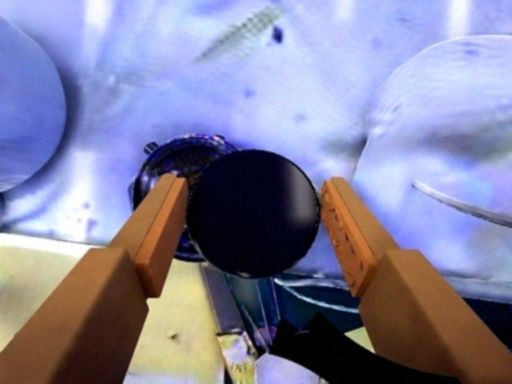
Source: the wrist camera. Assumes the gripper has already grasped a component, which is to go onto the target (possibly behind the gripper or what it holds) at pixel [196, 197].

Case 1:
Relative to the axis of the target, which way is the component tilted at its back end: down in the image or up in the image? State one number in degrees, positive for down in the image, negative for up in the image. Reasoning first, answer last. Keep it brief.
Leading end at [253, 209]
10 mm back along its center line: [254, 198]
If it were straight, that would be at [253, 210]
The difference has a component of 12.2 px up in the image
At about 3.37 px/mm, that's 12.2 / 3.37 = 3.6 mm
Its back end leans asin(3.6 / 10) = 21° that way, so its leading end points down in the image
Answer: -21

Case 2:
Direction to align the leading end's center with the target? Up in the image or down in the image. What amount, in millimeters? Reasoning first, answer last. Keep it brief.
Leading end at [253, 209], target at [196, 197]
Gap along the axis ≈ 9.6 mm
Pushed straight on, it lands at [253, 207]
Its miss has a component of 10.1 px down in the image
Scale that way ≈ 2.65 px/mm
Offset = 10.1 / 2.65 = 3.8 mm
Answer: Up, 3.8 mm
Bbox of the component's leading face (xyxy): [186, 152, 319, 278]
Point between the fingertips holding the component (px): [254, 193]
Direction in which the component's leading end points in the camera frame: [-0.05, 0.38, 0.92]
